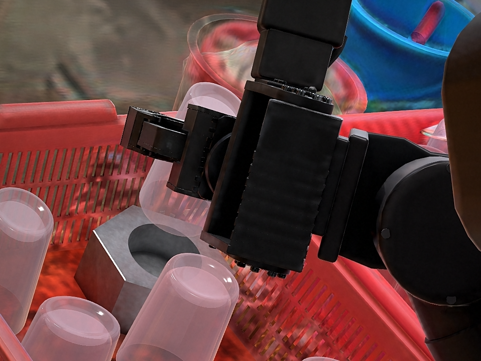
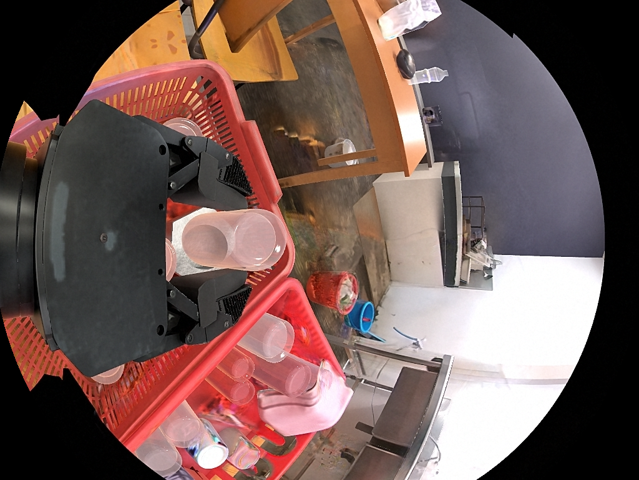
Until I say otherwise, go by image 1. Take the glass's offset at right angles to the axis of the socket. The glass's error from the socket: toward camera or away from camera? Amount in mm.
Toward camera, 21.4 mm.
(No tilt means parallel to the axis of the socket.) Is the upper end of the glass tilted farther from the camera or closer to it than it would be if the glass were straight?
closer
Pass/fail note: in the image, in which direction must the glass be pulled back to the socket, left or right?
Right
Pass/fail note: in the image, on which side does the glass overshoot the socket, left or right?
Left
